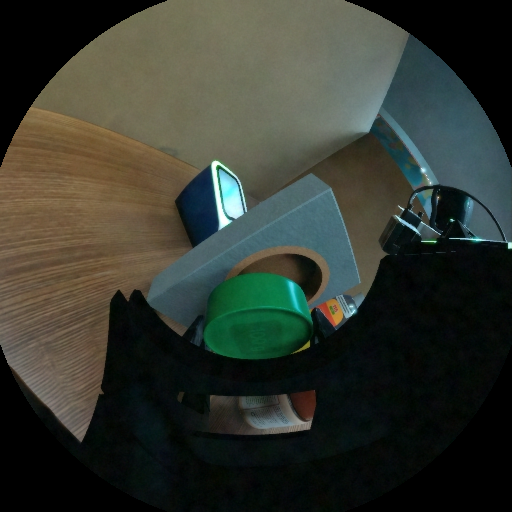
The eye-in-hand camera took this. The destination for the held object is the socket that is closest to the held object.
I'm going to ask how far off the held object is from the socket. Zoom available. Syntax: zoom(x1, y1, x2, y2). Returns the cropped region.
zoom(140, 150, 390, 400)
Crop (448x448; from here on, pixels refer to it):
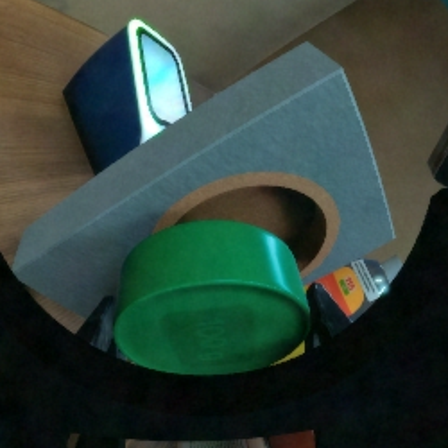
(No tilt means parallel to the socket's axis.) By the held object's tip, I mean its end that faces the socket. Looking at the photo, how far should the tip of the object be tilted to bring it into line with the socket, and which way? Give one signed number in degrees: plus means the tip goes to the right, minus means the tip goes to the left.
-3°
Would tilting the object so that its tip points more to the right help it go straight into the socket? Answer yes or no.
no
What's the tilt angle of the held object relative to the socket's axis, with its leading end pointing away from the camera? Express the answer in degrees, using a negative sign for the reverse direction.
5
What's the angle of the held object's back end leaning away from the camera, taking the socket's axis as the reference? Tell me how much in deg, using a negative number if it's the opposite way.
-5
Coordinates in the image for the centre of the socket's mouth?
(247, 251)
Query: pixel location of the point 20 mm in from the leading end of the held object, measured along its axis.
(212, 332)
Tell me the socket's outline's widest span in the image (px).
167 px
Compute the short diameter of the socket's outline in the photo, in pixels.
105 px
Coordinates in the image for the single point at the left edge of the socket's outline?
(165, 267)
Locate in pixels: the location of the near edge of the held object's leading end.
(190, 221)
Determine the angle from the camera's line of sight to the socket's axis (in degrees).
52°
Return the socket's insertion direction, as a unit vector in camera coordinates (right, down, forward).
[-0.12, -0.64, 0.76]
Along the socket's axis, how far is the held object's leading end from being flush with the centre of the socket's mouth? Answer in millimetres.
14.6 mm
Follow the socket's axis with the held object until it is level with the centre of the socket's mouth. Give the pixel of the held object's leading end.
(204, 257)
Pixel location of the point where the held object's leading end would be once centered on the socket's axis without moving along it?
(255, 280)
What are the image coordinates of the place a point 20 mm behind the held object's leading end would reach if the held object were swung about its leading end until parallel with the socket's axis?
(215, 334)
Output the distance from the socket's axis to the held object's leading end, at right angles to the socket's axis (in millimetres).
17.6 mm
